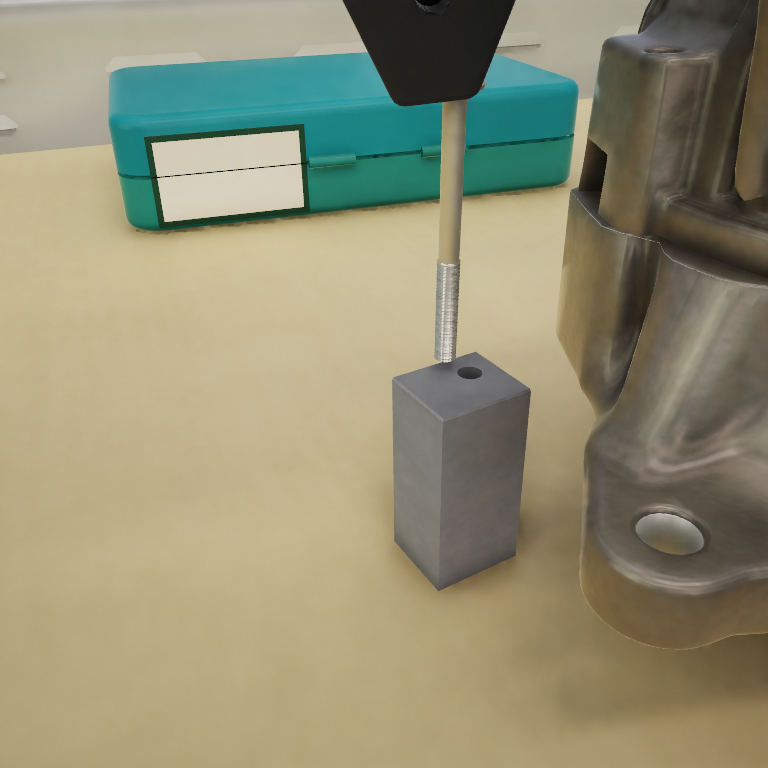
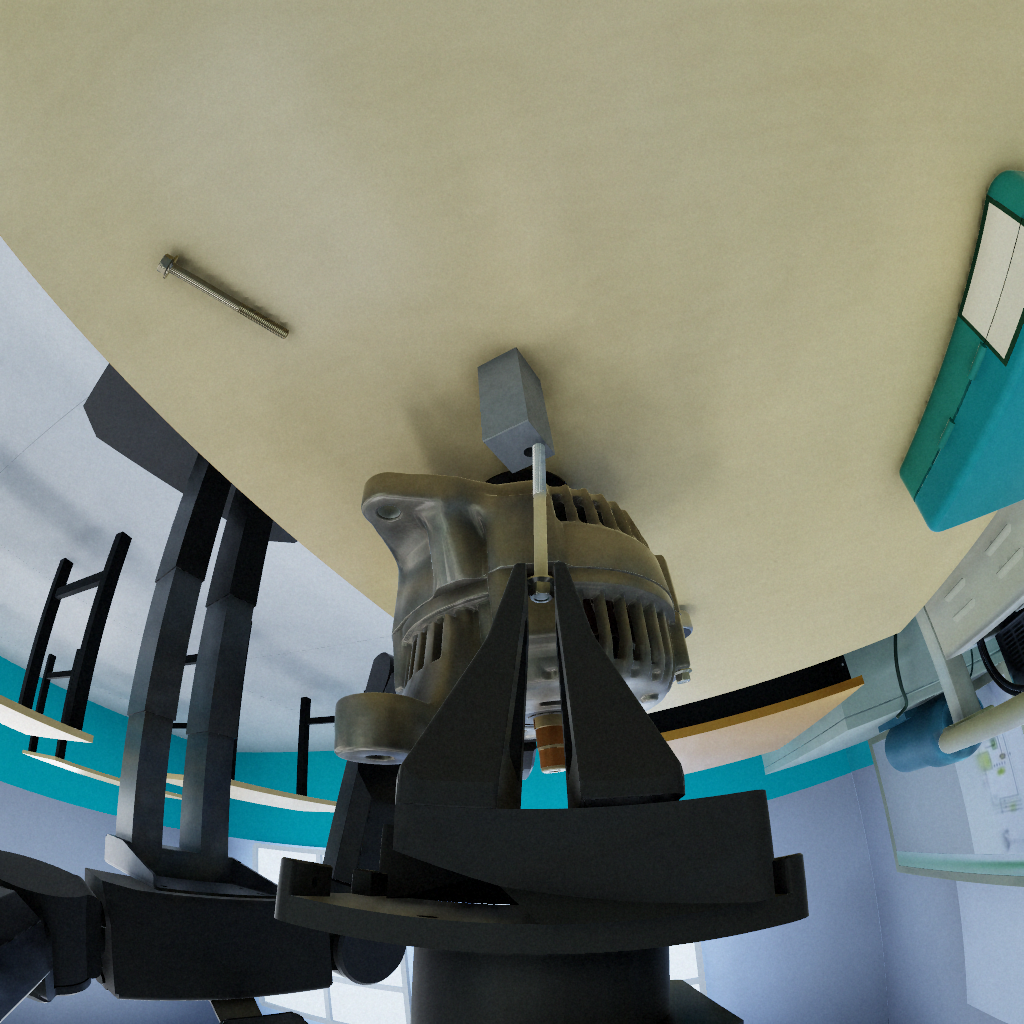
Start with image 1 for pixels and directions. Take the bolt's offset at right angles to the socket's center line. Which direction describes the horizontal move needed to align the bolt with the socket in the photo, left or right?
Right
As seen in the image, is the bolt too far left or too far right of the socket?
Too far left
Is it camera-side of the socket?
No.
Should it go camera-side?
Yes.
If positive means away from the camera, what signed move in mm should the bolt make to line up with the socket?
-2.0 mm
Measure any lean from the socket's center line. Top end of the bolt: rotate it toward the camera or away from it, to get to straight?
Away
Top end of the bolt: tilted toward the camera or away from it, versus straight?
Toward
